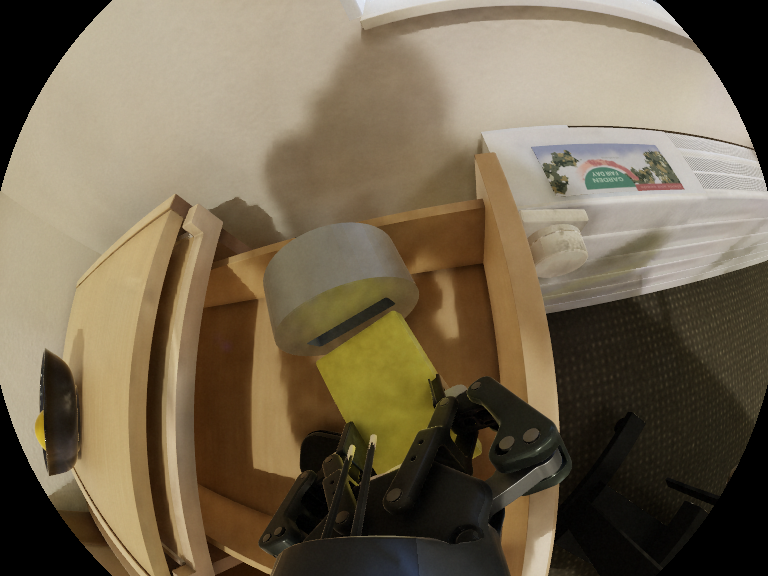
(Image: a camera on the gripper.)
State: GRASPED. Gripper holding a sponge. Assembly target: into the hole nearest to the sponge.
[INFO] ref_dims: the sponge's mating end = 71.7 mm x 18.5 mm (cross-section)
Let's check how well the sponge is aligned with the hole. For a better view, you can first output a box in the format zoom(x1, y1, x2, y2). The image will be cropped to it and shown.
zoom(190, 240, 450, 500)
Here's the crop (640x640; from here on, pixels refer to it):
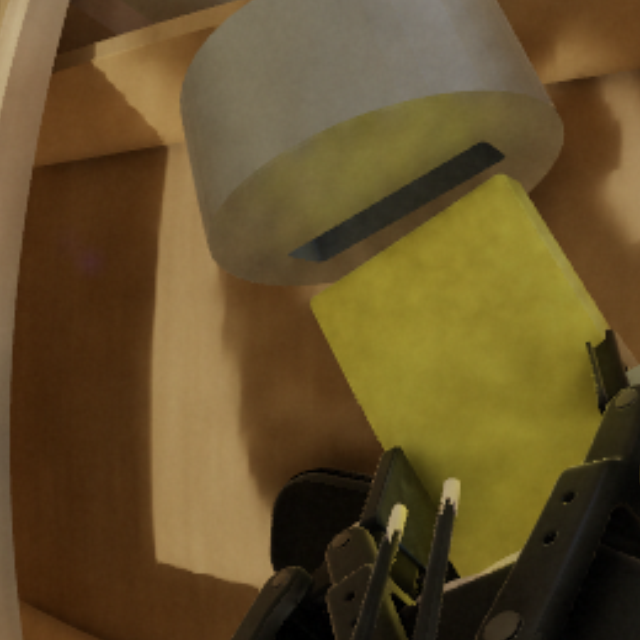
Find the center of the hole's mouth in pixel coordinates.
(393, 207)
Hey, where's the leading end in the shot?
(409, 240)
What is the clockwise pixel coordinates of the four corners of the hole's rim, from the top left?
(285, 255), (483, 139), (507, 156), (321, 263)
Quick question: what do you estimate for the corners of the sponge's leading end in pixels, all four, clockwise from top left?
(305, 300), (499, 169), (517, 177), (335, 298)
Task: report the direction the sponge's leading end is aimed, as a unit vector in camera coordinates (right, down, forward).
[-0.50, -0.79, 0.35]
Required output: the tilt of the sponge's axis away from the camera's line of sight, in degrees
75°
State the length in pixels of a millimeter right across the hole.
3.3
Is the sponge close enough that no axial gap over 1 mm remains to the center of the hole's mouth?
no
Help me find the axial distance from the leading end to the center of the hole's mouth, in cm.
1.2 cm
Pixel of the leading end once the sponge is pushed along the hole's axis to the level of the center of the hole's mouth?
(396, 206)
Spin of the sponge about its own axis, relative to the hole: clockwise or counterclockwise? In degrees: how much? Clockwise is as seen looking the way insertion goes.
clockwise, 1°
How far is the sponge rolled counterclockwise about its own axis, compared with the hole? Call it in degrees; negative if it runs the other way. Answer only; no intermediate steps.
-1
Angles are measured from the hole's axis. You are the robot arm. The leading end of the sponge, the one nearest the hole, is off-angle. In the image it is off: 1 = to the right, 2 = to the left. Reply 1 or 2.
2
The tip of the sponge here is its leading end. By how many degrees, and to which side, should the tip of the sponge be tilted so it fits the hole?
7° to the right
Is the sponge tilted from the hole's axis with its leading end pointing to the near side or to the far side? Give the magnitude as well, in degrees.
near side, 5°
